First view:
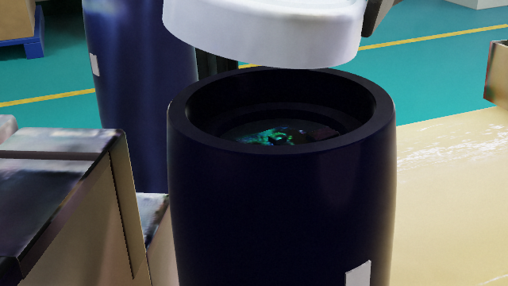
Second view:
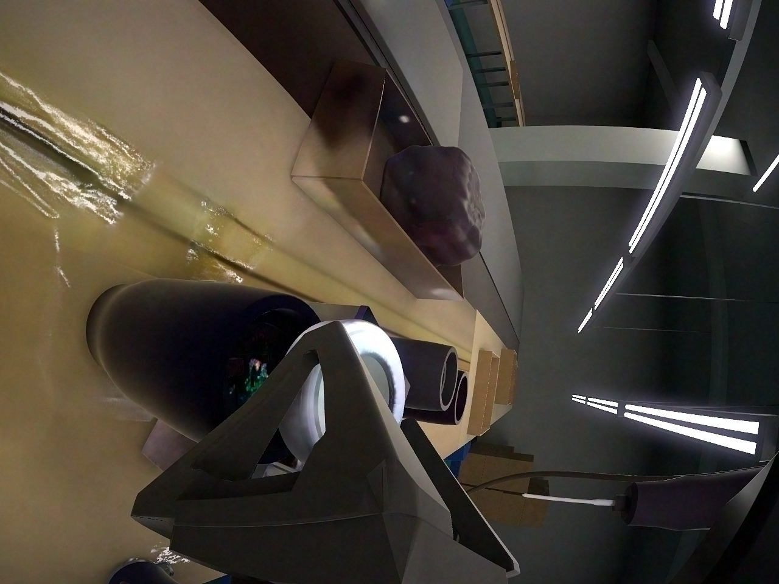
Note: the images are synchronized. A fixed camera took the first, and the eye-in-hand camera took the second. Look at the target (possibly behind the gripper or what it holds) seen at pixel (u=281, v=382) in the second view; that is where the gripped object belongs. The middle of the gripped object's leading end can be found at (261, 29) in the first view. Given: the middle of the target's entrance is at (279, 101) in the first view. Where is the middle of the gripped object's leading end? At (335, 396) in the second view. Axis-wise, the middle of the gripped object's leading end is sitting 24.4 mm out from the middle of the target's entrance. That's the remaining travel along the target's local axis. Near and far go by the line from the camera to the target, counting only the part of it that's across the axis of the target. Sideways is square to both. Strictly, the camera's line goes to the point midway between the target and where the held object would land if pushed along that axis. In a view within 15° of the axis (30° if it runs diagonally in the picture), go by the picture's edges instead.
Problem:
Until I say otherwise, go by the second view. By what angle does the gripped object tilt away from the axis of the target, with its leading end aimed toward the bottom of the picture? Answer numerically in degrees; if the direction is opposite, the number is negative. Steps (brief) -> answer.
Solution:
Leading end at (335, 396)
10 mm back along its center line: (354, 398)
If it were straight, that would be at (357, 401)
The difference has a component of 2.1 px toward the top of the picture
At about 2.6 px/mm, that's 2.1 / 2.6 = 0.8 mm
Its back end leans asin(0.8 / 10) = 5° that way, so its leading end points toward the bottom of the picture
So: 5
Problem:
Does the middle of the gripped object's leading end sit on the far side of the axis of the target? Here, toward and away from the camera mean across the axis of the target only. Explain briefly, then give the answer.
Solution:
The second view: leading end at (335, 396), target at (281, 382)
The first view: leading end at (261, 29), target at (279, 101)
Let g be the gap along the axis, d the offset away from the second view's camera, and s the offset downward in the second view
s ≈ -0.1 mm
In the second view it looks 22.0 mm out along the axis: 0.75 g + 0.66 d = 22.0
In the first view it looks -5.3 mm across the axis (right is positive): -0.97 d - 0.25 s = -5.3
Solving: g = 24.5 mm, d = 5.5 mm
So: Yes
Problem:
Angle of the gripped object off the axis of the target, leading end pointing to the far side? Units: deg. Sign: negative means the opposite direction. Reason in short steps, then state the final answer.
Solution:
Leading end at (335, 396)
10 mm back along its center line: (354, 398)
If it were straight, that would be at (357, 401)
The difference has a component of 2.4 px to the near side
At about 1.27 px/mm, that's 2.4 / 1.27 = 1.9 mm
Its back end leans asin(1.9 / 10) = 11° that way, so its leading end points to the far side
So: 11
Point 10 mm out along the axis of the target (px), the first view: (279, 72)
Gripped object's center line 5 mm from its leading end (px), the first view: (263, 13)
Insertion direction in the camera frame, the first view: [0.04, 0.89, 0.46]
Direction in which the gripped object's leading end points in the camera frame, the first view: [-0.16, 0.86, 0.49]
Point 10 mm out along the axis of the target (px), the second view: (299, 387)
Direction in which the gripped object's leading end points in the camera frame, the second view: [-0.83, 0.10, 0.55]
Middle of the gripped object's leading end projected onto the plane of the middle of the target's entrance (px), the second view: (289, 384)
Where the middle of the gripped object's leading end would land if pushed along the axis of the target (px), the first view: (263, 103)
